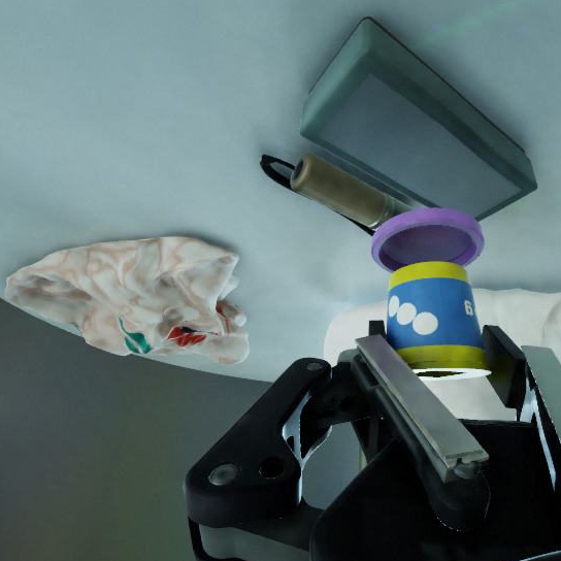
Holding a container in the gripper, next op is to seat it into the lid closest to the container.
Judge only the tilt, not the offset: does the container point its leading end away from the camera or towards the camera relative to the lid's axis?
Towards

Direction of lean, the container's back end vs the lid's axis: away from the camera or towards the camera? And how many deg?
Away, 5°

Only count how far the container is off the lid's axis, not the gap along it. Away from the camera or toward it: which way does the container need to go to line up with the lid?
toward
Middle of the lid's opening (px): (426, 253)
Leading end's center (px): (427, 277)
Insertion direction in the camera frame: [0.02, -0.91, 0.41]
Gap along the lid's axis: 6.0 mm
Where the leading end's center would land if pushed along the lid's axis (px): (427, 266)
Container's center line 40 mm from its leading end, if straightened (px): (432, 357)
